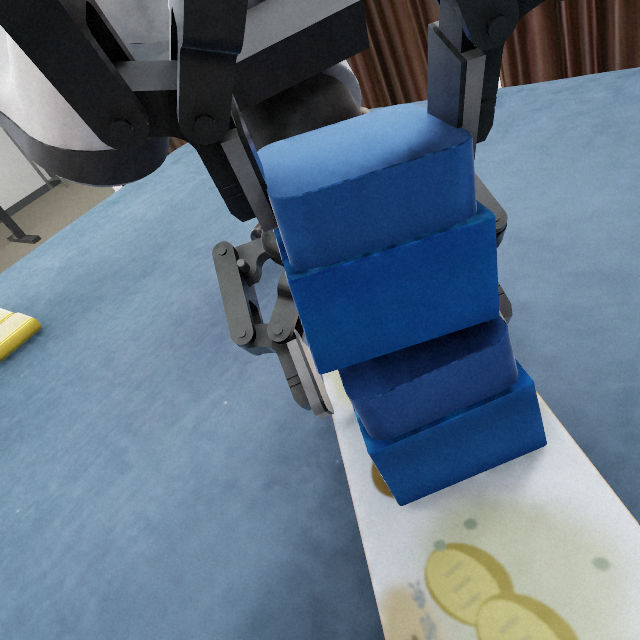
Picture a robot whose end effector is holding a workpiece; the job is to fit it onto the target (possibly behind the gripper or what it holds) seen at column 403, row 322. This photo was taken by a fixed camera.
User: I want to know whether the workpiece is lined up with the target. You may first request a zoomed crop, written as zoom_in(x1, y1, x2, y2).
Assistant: zoom_in(280, 90, 640, 450)
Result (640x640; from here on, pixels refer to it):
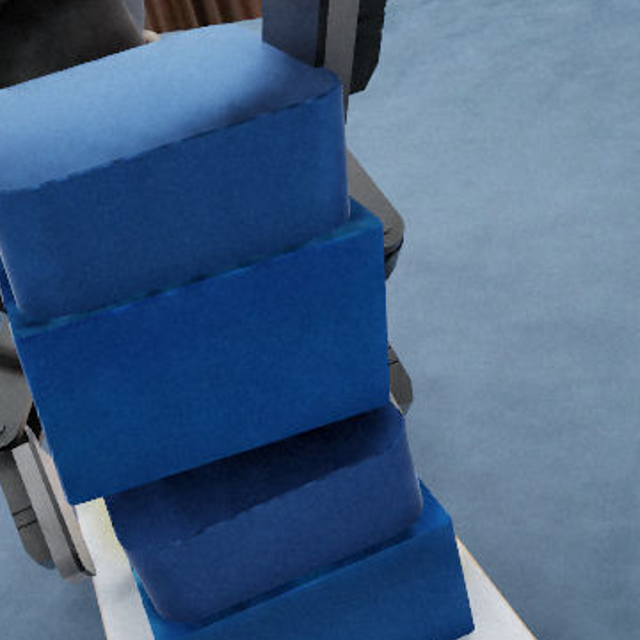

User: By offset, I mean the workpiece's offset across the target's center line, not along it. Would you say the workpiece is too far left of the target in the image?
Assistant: Yes

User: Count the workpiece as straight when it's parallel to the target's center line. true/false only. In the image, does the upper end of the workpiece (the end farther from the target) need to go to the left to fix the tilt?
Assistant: true

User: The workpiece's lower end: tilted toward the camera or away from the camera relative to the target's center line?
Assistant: toward

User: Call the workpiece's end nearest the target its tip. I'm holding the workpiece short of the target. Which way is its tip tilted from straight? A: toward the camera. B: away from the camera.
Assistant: A

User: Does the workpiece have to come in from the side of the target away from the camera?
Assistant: Yes

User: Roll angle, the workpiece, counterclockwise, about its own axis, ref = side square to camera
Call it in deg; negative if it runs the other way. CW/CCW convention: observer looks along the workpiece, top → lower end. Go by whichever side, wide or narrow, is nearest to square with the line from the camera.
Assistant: +11

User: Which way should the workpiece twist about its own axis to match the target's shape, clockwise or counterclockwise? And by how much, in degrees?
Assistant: clockwise, 1°

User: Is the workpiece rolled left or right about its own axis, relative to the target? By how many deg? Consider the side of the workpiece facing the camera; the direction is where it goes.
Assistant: right, 1°

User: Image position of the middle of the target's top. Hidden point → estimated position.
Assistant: (220, 412)

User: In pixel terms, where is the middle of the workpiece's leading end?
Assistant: (181, 369)

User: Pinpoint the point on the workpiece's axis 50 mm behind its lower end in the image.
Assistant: (135, 147)

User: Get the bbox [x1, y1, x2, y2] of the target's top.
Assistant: [67, 290, 423, 566]

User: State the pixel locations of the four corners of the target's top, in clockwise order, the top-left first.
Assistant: (67, 395), (295, 290), (423, 434), (124, 566)

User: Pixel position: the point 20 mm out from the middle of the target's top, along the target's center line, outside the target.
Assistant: (191, 339)

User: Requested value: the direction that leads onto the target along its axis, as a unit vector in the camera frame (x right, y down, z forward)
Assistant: [0.38, 0.72, 0.57]

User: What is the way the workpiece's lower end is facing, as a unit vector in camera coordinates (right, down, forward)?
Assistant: [0.24, 0.79, 0.57]

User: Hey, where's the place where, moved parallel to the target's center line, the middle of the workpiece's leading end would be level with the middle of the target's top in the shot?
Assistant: (192, 394)

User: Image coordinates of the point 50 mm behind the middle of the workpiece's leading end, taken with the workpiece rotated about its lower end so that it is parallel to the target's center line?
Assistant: (96, 164)
